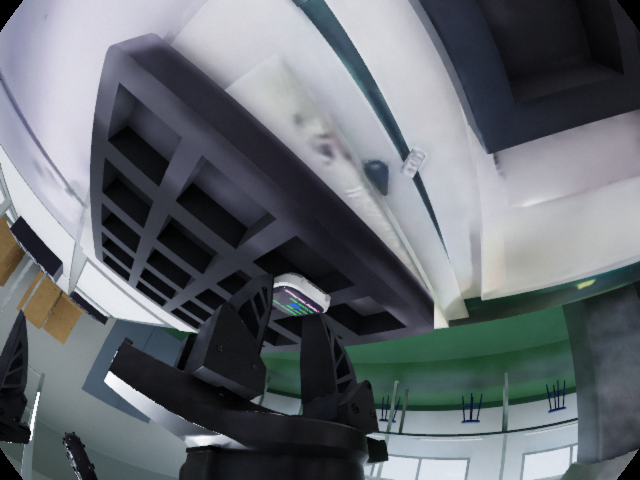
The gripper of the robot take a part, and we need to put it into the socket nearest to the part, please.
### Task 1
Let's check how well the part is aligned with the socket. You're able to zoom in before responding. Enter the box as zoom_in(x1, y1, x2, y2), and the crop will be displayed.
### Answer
zoom_in(240, 170, 410, 340)
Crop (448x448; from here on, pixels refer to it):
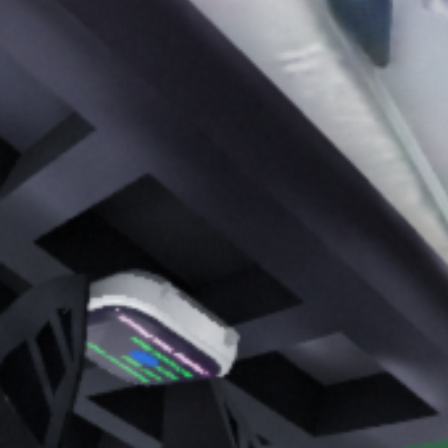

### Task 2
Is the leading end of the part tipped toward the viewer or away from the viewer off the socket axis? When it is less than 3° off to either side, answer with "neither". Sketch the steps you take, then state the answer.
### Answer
If it were straight, the part would be seen about 61° from end-on
It's seen about 66° from end-on
Its tail end leans 66 - 61 = 5° away from the viewer, so its leading end points toward the viewer
Answer: Toward

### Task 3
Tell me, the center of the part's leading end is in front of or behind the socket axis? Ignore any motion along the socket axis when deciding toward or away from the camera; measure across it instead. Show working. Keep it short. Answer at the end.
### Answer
Leading end at x=147, y=311, socket at x=163, y=272
Gap along the axis ≈ 14.8 mm
Pushed straight in, it lands at x=164, y=265
Its miss has a component of 7.1 px toward the viewer
Scale that way ≈ 2.04 px/mm
Offset = 7.1 / 2.04 = 3.5 mm
Answer: In front

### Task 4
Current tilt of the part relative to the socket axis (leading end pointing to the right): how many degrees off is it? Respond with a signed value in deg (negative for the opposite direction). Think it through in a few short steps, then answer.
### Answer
Leading end at x=147, y=311
10 mm back along its center line: x=133, y=345
If it were straight, that would be at x=135, y=344
The difference has a component of 1.8 px to the left
At about 4.1 px/mm, that's 1.8 / 4.1 = 0.4 mm
Its tail end leans asin(0.4 / 10) = 2° that way, so its leading end points to the right
Answer: +2
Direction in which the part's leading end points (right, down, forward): [0.31, -0.75, 0.58]
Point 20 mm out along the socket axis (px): x=140, y=335
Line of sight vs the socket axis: 57°
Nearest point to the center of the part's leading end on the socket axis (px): x=146, y=317
